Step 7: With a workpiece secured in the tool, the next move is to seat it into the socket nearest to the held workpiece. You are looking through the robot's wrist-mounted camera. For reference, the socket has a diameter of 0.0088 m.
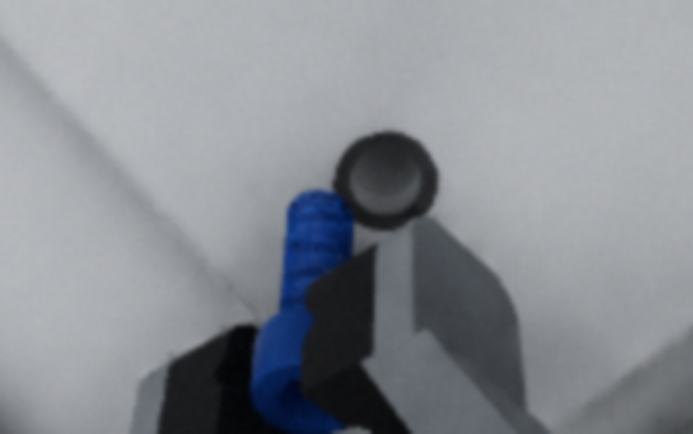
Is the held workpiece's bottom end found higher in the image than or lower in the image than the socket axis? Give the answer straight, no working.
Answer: lower

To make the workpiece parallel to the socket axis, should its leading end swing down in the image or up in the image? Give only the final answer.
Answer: down

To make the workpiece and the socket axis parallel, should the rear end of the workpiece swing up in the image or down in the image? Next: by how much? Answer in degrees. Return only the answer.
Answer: 28° up

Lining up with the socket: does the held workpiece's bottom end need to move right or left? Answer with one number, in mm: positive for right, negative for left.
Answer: 7.9

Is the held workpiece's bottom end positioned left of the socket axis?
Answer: yes

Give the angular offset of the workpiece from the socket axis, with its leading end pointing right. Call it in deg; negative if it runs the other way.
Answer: 0

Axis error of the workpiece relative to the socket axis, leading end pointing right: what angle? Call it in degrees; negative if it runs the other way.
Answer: 0
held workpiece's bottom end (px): (320, 214)
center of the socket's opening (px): (385, 181)
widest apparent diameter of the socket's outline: 72 px
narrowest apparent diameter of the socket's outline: 68 px
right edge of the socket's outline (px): (421, 182)
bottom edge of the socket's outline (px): (385, 216)
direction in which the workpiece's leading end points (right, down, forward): [0.04, -0.69, 0.72]
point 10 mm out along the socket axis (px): (386, 203)
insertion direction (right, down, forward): [0.04, -0.27, 0.96]

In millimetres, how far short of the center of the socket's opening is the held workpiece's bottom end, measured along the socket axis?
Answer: Hard to tell when looking along the axis: roughly 0 to 8 mm. A side view would help.
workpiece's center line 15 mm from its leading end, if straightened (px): (315, 251)
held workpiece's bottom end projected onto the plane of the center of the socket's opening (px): (321, 205)
